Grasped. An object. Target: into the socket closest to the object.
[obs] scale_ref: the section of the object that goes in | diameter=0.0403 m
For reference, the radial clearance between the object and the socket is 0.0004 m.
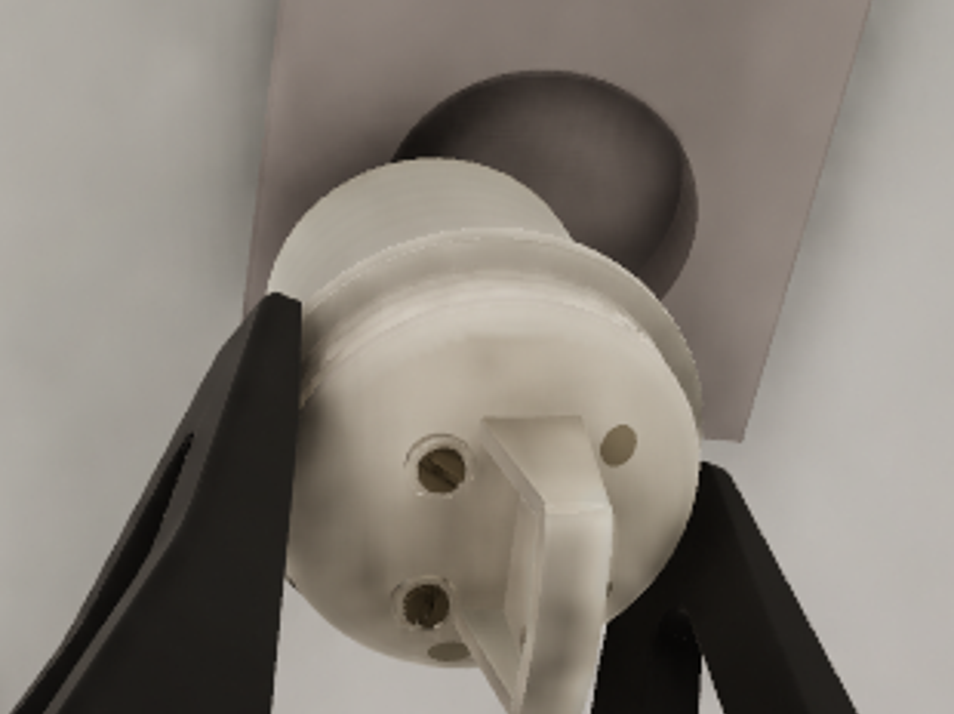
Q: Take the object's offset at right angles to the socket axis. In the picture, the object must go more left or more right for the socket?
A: More right

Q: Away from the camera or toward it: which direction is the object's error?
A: Away from the camera.

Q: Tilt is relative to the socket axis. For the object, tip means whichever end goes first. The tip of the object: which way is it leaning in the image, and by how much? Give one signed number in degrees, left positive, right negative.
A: 9°

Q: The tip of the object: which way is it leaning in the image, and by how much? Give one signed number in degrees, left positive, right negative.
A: 9°

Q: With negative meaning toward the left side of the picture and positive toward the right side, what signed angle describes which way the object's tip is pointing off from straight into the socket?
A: -9°
